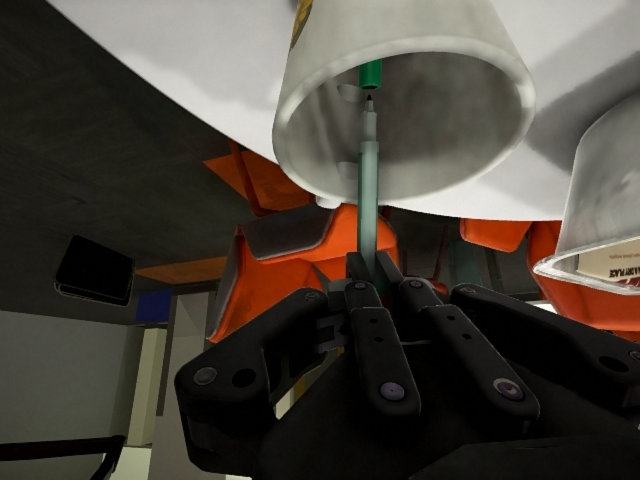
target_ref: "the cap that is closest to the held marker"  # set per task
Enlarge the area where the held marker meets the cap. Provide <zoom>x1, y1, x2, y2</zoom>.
<zoom>330, 60, 430, 160</zoom>
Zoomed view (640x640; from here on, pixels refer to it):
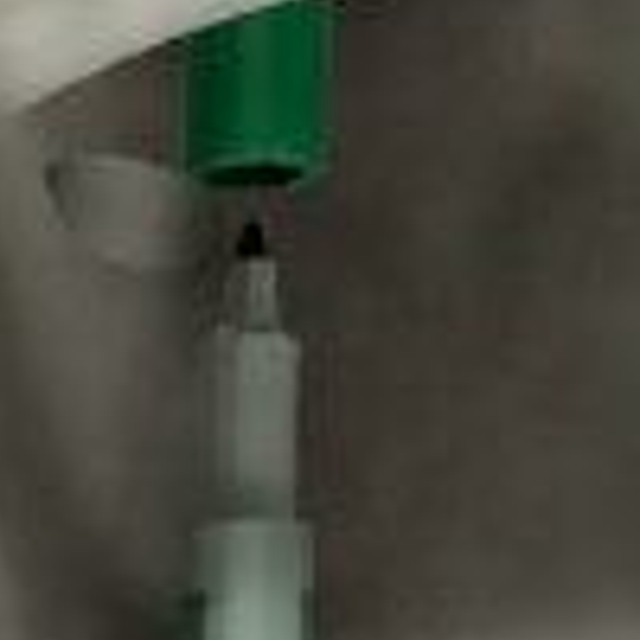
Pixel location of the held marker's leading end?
x=251, y=219
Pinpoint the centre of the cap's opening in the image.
x=254, y=175
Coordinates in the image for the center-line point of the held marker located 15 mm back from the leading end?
x=248, y=435
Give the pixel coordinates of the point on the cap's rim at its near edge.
x=254, y=162
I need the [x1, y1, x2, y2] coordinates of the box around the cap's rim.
[203, 162, 305, 187]
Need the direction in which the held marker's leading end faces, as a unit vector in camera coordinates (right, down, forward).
[-0.01, -0.98, -0.20]
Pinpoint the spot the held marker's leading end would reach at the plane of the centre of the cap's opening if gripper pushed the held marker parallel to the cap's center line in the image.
x=252, y=181
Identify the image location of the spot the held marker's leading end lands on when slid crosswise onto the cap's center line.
x=253, y=214
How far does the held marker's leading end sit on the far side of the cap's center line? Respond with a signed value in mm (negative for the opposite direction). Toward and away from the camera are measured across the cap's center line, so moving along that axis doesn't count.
2
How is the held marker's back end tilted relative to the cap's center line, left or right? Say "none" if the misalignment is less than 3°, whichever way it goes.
none
